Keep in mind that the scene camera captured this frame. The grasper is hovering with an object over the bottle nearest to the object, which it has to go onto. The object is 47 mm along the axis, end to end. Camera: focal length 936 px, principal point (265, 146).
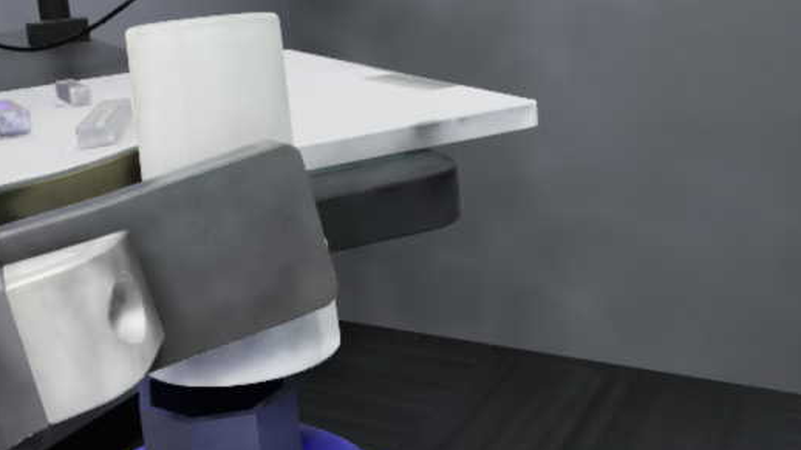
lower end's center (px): (240, 351)
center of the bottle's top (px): (215, 383)
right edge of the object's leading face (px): (340, 338)
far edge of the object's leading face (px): (236, 323)
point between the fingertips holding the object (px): (267, 196)
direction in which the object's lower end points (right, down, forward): [0.11, 0.99, 0.09]
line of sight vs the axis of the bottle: 65 deg
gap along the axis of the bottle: 4 mm
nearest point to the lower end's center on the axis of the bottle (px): (212, 357)

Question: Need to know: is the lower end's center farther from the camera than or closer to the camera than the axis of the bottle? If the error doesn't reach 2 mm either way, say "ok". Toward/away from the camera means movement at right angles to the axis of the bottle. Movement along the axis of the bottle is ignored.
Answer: ok

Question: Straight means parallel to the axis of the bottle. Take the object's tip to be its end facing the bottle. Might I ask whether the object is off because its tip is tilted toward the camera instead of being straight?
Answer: Yes

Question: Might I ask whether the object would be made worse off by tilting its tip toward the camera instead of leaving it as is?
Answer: Yes
